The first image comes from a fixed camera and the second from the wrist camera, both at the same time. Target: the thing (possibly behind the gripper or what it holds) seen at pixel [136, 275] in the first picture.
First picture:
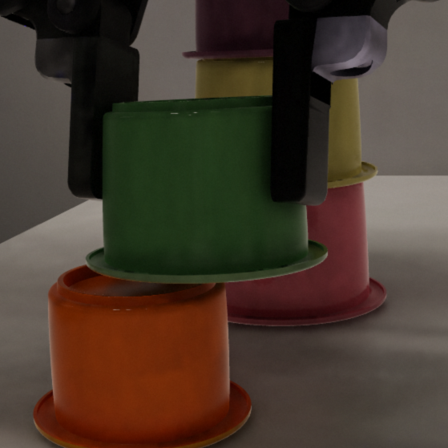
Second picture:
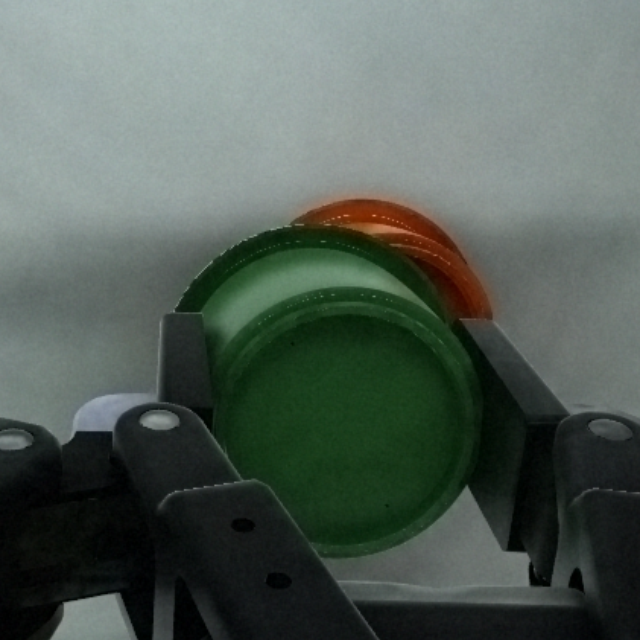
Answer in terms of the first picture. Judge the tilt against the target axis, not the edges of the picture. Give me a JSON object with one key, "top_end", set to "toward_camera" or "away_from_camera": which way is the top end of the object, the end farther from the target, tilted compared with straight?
{"top_end": "away_from_camera"}
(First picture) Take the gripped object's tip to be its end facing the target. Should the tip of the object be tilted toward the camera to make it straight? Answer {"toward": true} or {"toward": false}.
{"toward": false}
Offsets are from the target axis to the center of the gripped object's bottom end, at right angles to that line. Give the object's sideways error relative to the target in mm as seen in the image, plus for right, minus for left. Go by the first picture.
+16.2 mm
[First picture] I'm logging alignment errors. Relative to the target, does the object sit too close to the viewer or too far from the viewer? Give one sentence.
It sits too close to the viewer.
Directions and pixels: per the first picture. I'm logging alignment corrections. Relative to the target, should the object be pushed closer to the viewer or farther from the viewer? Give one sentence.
It should be pushed farther from the viewer.
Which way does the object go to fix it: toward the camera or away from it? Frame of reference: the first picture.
Away from the camera, 2.1 mm.
